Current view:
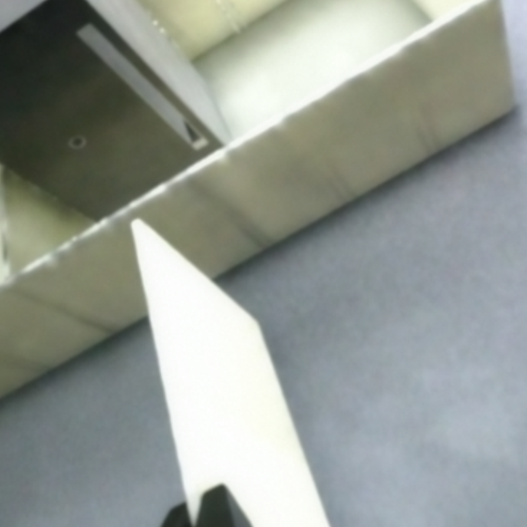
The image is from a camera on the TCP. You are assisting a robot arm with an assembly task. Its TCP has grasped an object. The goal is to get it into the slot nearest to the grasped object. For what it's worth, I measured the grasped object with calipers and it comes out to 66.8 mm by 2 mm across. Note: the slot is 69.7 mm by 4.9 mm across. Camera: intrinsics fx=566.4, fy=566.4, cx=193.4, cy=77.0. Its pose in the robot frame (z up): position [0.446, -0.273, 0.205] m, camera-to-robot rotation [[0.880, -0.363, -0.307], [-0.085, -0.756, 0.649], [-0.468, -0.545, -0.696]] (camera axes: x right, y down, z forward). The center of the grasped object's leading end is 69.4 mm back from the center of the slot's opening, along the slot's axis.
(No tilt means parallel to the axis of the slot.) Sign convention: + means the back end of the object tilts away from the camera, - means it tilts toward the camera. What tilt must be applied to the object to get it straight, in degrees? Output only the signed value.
+5
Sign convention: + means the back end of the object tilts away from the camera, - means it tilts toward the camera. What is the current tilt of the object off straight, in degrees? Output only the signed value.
-5
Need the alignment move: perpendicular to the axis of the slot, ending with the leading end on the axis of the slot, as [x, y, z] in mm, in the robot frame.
[3.2, 0.8, 0.3]
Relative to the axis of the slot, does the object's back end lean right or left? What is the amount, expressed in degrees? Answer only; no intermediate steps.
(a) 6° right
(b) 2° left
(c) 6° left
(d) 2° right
b
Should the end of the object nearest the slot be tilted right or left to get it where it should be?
left
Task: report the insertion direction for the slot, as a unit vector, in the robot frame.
[-0.23, 0.97, 0.00]
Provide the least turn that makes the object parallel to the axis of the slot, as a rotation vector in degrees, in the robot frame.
[5, 1, 0]
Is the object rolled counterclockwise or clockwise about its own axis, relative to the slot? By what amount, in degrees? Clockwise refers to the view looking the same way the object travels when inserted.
2° clockwise
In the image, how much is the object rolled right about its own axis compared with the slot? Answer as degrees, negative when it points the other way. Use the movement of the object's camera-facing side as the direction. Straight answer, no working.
2
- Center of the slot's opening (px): (150, 95)
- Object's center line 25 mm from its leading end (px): (230, 373)
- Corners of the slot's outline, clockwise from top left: (84, 40), (97, 31), (202, 138), (192, 144)
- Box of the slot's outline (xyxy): [84, 31, 202, 144]
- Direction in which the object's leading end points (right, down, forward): [-0.24, -0.60, 0.76]
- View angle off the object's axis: 59°
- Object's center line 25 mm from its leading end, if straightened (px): (234, 375)
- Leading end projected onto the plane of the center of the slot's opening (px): (143, 100)
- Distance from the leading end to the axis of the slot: 3.3 mm
